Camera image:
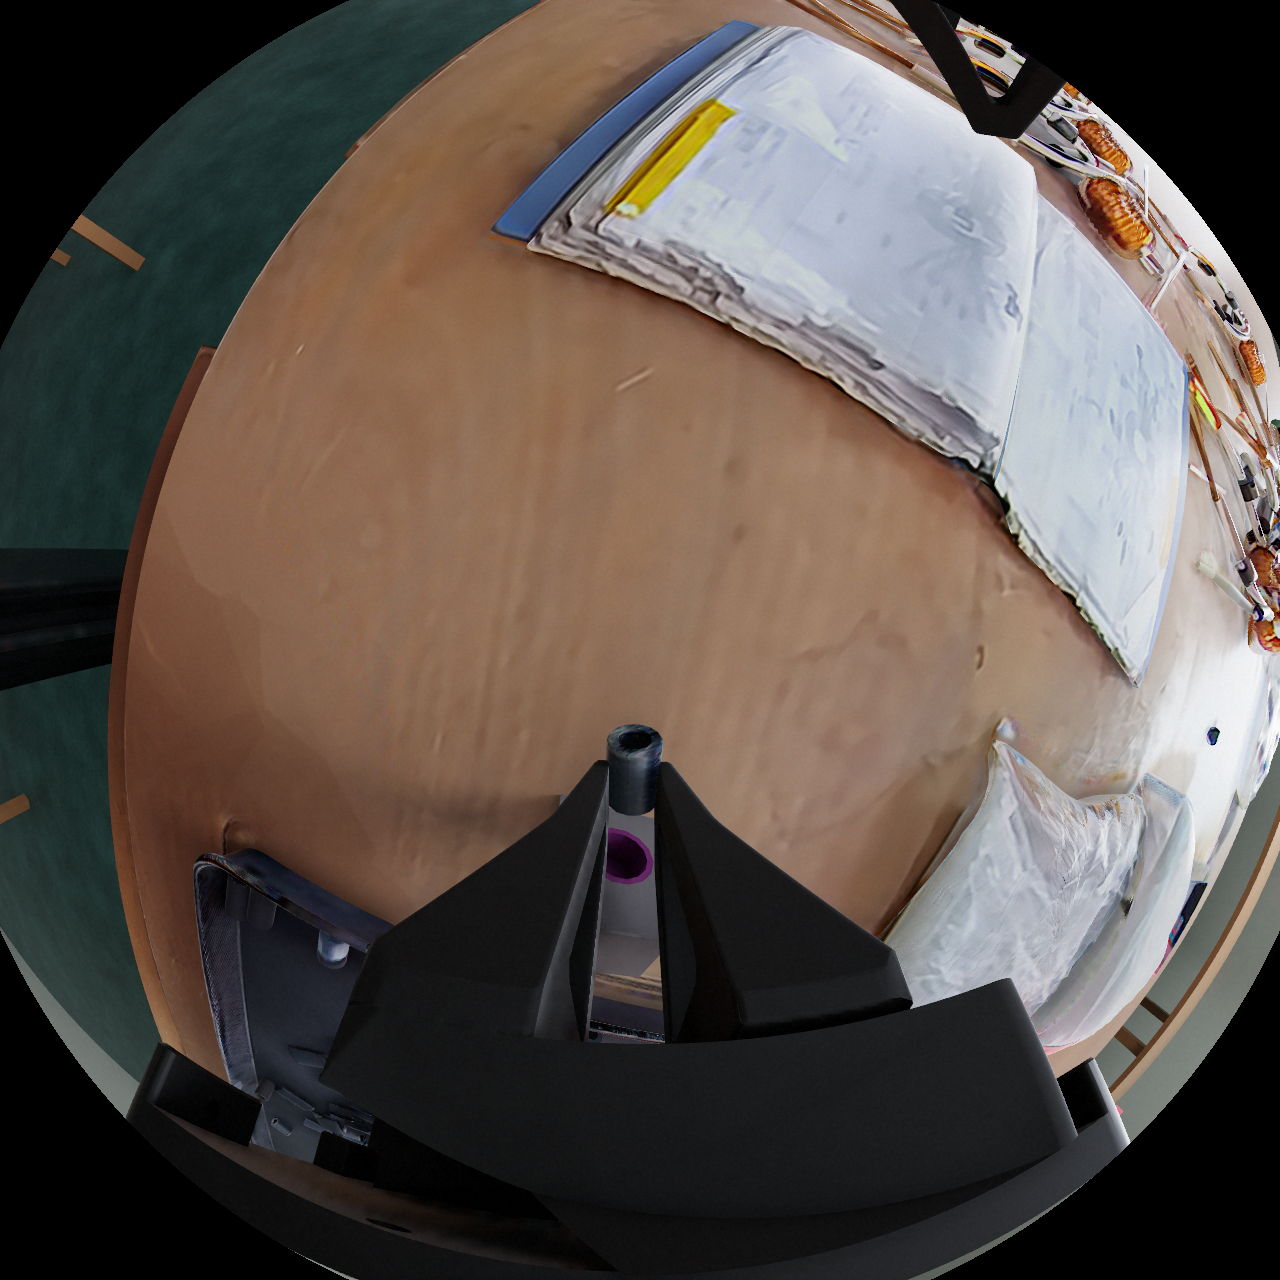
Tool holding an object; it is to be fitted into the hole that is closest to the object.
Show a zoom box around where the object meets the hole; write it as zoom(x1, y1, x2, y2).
zoom(470, 690, 730, 950)
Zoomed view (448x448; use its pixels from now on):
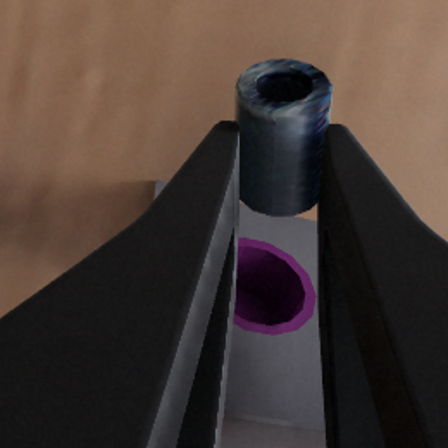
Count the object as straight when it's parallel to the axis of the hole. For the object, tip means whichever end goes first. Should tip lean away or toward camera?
toward
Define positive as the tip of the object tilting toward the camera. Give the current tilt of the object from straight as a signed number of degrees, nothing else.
-7.0
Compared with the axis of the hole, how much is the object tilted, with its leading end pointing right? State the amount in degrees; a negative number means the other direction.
17.7
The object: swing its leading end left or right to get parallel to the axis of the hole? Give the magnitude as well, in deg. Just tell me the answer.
17.7° left
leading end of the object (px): (279, 188)
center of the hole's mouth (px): (257, 284)
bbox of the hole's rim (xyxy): [208, 245, 305, 325]
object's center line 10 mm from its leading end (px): (282, 134)
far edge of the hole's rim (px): (274, 253)
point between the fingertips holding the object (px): (280, 156)
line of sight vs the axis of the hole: 44.2°
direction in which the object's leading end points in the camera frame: [-0.04, 0.91, 0.41]
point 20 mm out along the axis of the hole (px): (305, 200)
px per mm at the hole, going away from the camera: 4.5
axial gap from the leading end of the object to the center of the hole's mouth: 20.1 mm
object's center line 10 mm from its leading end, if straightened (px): (305, 137)
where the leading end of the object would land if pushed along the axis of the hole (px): (233, 273)
